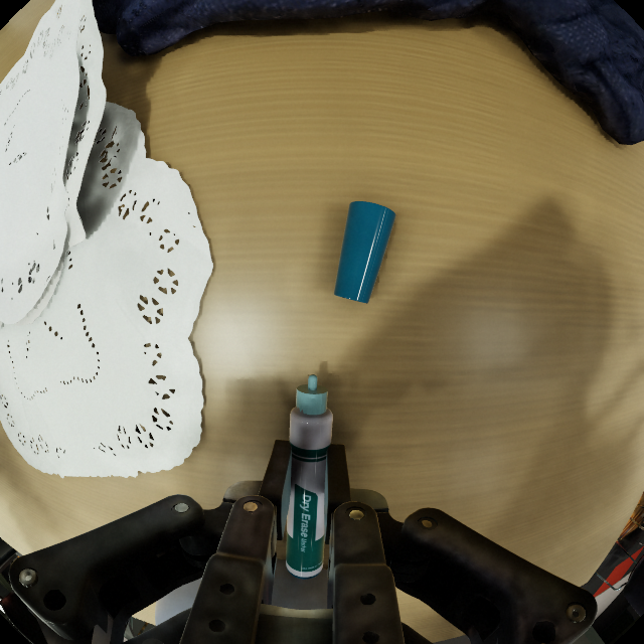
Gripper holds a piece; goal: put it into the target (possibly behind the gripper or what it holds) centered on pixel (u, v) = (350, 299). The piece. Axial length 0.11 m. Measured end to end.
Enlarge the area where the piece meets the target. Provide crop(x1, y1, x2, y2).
crop(220, 250, 510, 540)
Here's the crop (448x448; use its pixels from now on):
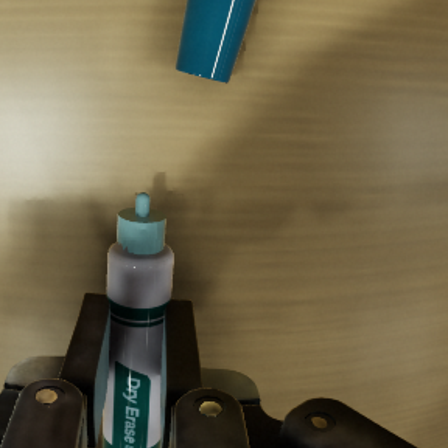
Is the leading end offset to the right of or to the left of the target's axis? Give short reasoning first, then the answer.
Leading end at (143, 192), target at (201, 76)
Gap along the axis ≈ 30.0 mm
Pushed straight in, it lands at (174, 69)
Its miss has a component of 28.1 px left
Scale that way ≈ 4.31 px/mm
Offset = 28.1 / 4.31 = 6.5 mm
Answer: Left
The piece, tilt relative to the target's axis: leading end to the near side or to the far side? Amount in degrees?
0°
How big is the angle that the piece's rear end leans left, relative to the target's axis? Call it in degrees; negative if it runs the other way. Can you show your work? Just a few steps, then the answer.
Leading end at (143, 192)
50 mm back along its center line: (135, 361)
If it were straight, that would be at (101, 355)
The difference has a component of 33.9 px right
At about 3.63 px/mm, that's 33.9 / 3.63 = 9.3 mm
Its rear end leans asin(9.3 / 50) = 11° that way, so its leading end points left
Answer: -11
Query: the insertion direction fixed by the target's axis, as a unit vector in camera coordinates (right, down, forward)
[0.24, -0.96, -0.12]
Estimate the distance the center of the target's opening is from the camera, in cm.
10.9 cm
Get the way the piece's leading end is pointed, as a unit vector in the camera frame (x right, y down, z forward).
[0.06, -0.99, -0.10]
